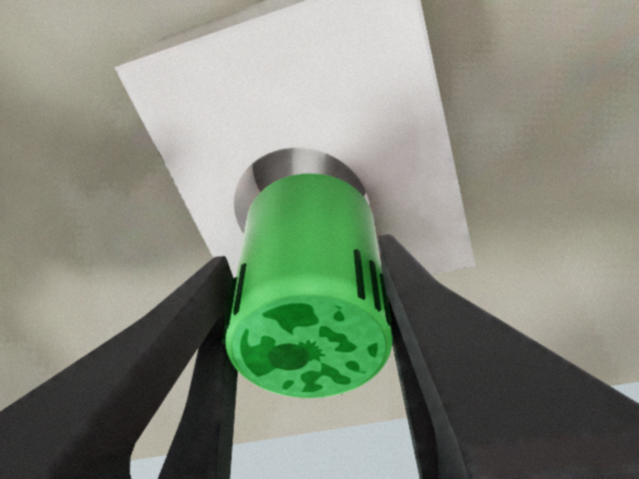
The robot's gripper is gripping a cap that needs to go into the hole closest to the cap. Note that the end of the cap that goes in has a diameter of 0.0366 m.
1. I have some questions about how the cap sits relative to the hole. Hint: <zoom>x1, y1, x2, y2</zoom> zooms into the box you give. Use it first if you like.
<zoom>150, 130, 460, 440</zoom>
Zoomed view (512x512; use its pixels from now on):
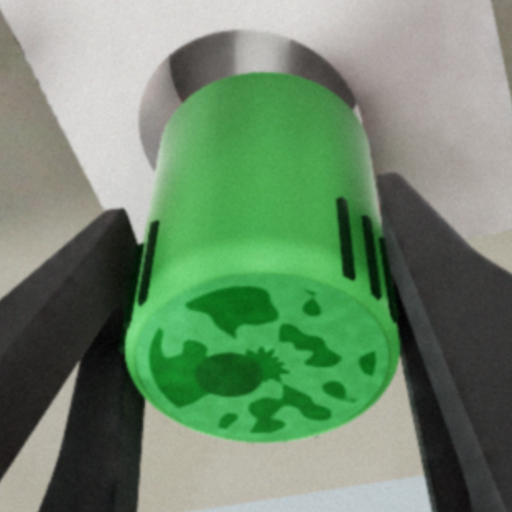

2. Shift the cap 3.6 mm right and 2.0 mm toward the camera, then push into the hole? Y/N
No. That move goes the wrong way. Tilt the cap's back end 7° left and 4° toward the camera, pivoting on its leading end. Move the cap 3.6 mm left and 2.0 mm toward the camera. Then guide it straight in.
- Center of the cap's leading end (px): (264, 161)
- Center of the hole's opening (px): (249, 135)
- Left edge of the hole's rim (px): (139, 109)
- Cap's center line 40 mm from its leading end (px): (262, 335)
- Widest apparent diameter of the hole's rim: 226 px
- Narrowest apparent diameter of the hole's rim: 193 px
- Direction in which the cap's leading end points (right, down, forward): [-0.01, -0.62, 0.79]
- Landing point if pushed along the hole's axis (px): (267, 149)
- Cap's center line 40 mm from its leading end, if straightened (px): (231, 316)
